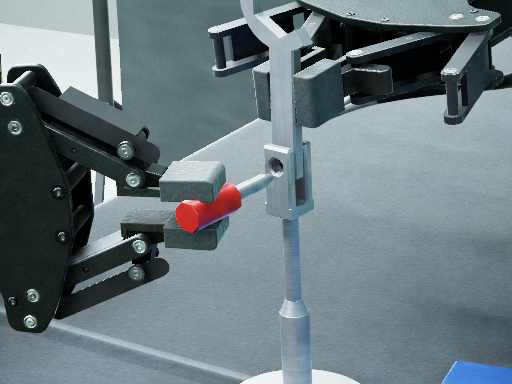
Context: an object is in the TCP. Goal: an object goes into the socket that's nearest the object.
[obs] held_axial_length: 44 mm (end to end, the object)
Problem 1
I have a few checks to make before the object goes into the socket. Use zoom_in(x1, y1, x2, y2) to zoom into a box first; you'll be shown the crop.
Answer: zoom_in(190, 80, 340, 230)
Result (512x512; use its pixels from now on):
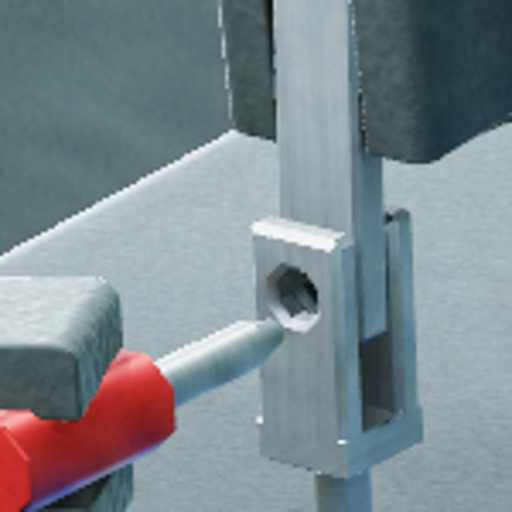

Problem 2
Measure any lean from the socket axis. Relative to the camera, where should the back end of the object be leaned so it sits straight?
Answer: Away from the camera

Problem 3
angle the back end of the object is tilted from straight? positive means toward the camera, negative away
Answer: +2.4°

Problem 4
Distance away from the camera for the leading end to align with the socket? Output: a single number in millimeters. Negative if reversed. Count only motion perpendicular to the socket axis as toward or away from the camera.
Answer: 4.3

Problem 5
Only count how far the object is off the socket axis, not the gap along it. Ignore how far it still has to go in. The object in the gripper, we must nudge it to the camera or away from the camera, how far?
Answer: Away from the camera, 4.3 mm.
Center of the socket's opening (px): (294, 297)
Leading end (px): (275, 332)
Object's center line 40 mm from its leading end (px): (14, 458)
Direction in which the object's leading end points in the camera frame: [0.63, -0.31, 0.72]
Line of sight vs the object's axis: 43.4°
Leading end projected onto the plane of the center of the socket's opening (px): (330, 306)
